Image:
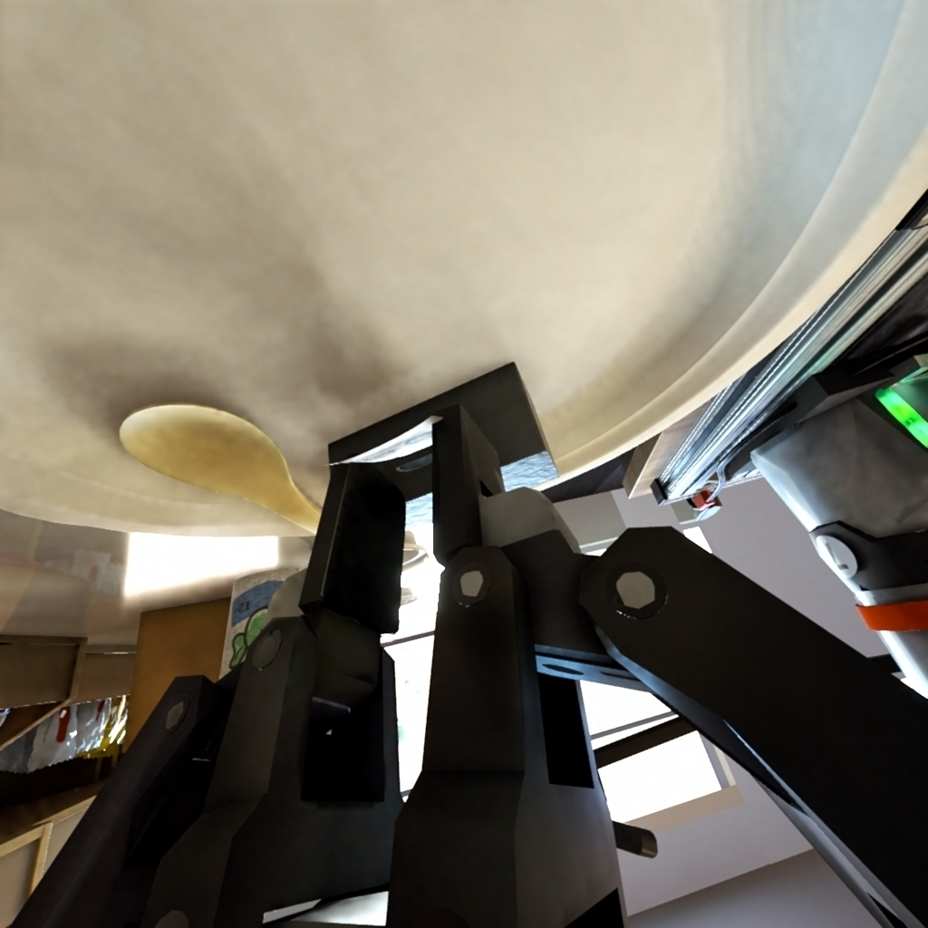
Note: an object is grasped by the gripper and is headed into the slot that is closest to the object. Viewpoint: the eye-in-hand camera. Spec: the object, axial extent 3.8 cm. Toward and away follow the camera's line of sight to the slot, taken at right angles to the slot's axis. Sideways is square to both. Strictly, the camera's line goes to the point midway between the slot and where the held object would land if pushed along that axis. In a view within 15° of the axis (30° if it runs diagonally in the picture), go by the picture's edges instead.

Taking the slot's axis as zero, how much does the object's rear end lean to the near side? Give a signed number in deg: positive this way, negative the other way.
21

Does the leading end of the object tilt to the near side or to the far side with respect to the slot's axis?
Far side
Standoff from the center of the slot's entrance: 8.1 mm
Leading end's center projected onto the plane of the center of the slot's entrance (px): x=446, y=450

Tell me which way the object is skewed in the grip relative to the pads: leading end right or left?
Left
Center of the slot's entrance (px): x=435, y=456

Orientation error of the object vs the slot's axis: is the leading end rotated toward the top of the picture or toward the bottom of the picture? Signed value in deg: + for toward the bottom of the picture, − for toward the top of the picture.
-13
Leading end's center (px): x=435, y=441
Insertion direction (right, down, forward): [0.37, 0.32, 0.87]

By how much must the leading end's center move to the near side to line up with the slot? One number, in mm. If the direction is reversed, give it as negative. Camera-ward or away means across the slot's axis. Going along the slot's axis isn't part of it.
-1.8

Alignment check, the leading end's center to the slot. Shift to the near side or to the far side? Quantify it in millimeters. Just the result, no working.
1.8 mm to the far side
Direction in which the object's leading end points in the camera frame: [0.24, -0.08, 0.97]
